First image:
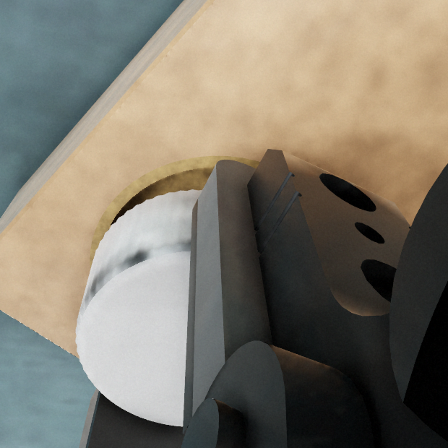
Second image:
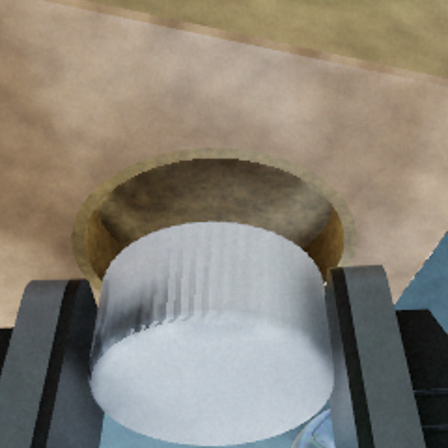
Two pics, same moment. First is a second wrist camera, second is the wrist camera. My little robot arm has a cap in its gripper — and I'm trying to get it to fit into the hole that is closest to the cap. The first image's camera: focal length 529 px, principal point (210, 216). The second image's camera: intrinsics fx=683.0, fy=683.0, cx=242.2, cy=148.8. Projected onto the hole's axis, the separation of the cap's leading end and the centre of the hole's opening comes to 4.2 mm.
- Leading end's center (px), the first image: (196, 276)
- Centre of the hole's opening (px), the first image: (216, 271)
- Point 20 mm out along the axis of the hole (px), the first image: (218, 361)
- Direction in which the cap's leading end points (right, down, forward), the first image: [-0.04, -0.51, 0.86]
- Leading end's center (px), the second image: (213, 289)
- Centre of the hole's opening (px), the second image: (215, 251)
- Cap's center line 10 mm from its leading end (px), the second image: (212, 350)
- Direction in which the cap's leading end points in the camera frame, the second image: [-0.02, -0.66, 0.75]
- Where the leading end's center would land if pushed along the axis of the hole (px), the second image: (213, 266)
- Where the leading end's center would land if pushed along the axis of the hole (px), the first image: (197, 261)
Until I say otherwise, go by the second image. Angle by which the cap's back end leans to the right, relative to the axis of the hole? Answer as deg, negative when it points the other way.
0
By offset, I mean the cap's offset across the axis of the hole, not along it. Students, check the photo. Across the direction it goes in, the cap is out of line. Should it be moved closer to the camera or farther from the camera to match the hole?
Closer
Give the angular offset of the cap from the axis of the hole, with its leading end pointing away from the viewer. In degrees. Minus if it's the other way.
+2
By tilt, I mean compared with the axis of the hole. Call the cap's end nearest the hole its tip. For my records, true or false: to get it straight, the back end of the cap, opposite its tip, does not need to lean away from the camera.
False
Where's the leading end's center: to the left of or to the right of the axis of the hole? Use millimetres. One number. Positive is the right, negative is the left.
0
